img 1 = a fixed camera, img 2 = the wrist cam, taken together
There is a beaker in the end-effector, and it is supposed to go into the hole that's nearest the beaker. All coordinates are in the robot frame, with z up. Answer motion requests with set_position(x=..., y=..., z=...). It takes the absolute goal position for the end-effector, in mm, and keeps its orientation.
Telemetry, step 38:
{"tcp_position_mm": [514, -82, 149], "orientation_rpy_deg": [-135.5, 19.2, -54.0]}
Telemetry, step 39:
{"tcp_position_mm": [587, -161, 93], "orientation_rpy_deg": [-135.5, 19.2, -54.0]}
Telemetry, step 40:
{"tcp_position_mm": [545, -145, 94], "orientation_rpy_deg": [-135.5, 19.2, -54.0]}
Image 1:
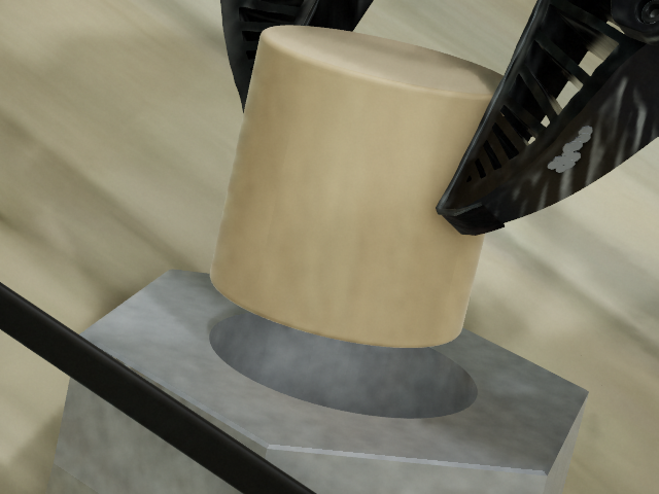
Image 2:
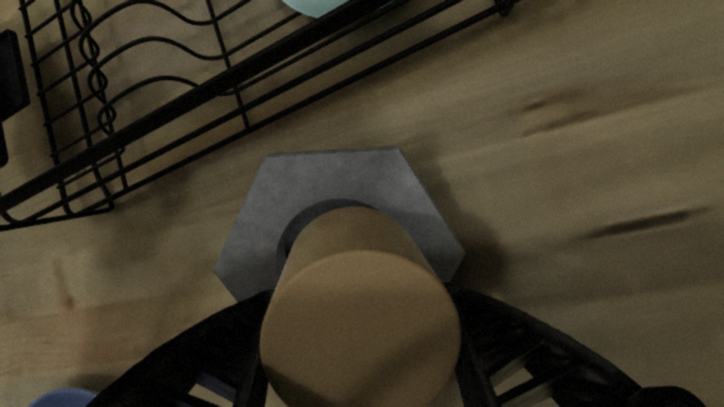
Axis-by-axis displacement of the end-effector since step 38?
[31, -63, -55]
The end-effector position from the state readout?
[545, -145, 94]
